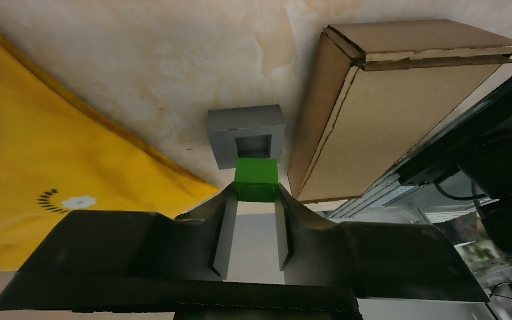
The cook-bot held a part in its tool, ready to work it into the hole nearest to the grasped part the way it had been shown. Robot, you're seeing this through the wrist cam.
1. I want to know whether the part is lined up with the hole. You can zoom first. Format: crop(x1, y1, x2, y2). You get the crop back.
crop(160, 110, 280, 230)
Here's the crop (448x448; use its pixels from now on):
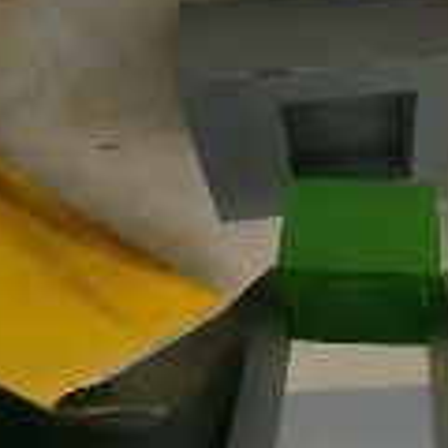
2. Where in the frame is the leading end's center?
(361, 223)
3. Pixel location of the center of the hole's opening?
(348, 145)
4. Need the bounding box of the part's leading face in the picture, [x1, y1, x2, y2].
[287, 177, 438, 262]
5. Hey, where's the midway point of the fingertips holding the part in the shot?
(358, 264)
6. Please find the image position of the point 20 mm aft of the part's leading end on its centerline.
(358, 301)
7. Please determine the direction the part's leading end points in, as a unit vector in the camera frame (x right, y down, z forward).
[0.04, -0.78, 0.62]
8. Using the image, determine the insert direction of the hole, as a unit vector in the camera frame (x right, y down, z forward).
[-0.11, -0.78, 0.61]
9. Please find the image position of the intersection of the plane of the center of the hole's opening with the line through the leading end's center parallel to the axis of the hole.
(349, 138)
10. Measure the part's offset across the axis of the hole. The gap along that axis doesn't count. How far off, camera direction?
3 mm too close to the camera.
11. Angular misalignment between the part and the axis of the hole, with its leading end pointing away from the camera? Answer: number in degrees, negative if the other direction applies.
+1
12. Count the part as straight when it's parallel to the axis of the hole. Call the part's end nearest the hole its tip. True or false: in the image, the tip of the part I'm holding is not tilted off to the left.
True
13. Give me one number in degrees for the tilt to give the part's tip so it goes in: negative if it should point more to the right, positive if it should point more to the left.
+8°
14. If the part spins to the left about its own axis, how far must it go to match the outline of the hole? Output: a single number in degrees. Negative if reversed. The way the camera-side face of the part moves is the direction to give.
+2
